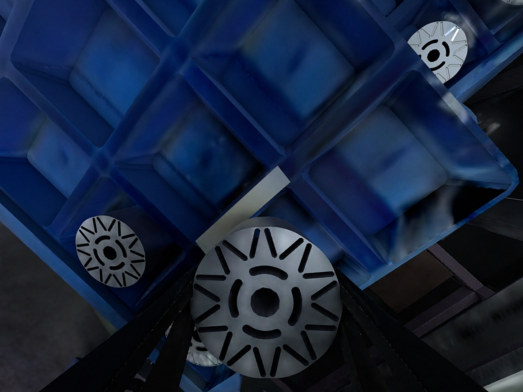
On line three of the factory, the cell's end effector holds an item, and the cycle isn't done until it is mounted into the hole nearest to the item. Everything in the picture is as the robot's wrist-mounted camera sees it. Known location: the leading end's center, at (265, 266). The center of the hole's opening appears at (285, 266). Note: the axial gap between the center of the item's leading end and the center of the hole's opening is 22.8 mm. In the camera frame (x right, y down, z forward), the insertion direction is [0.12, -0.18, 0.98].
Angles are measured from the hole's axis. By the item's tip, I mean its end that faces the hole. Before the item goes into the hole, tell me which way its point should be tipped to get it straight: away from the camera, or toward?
Toward
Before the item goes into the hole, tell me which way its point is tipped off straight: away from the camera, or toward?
Away
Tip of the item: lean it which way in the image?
Right
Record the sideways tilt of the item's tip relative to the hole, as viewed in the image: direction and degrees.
Left, 5°
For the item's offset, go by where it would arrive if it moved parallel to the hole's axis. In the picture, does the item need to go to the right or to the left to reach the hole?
It needs to go to the right.
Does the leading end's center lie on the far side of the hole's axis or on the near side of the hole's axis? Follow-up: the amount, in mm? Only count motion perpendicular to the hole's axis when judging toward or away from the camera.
13.6 mm to the near side
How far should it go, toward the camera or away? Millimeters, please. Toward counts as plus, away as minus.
-13.6 mm
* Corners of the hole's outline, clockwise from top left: (206, 257), (285, 183), (375, 276), (286, 335)
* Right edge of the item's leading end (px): (316, 269)
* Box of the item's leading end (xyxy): [216, 216, 316, 316]
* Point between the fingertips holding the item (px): (265, 273)
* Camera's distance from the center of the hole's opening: 15.6 cm
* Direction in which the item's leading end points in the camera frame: [0.03, 0.00, 1.00]
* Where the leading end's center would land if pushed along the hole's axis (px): (268, 250)
